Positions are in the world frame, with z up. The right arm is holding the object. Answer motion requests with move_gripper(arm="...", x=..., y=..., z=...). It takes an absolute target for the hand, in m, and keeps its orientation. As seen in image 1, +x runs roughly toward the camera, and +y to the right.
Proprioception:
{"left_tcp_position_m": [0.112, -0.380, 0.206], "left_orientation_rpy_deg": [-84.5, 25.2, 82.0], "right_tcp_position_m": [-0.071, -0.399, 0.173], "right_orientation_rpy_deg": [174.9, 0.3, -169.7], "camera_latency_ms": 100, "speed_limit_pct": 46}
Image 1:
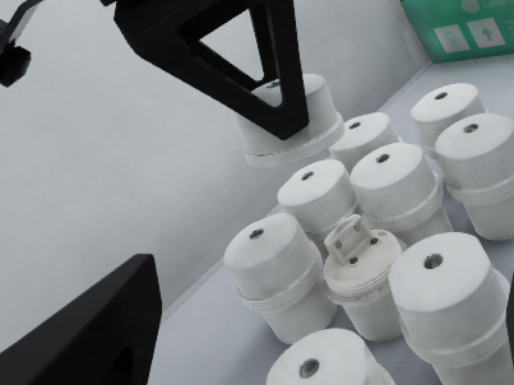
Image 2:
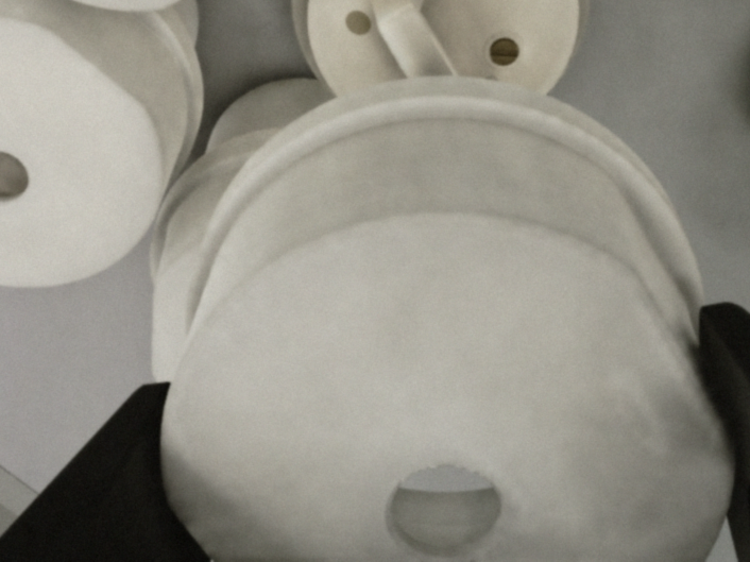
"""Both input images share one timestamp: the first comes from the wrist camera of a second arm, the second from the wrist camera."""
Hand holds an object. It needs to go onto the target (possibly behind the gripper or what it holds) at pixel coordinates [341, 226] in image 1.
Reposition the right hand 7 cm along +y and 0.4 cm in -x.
move_gripper(arm="right", x=-0.075, y=-0.329, z=0.173)
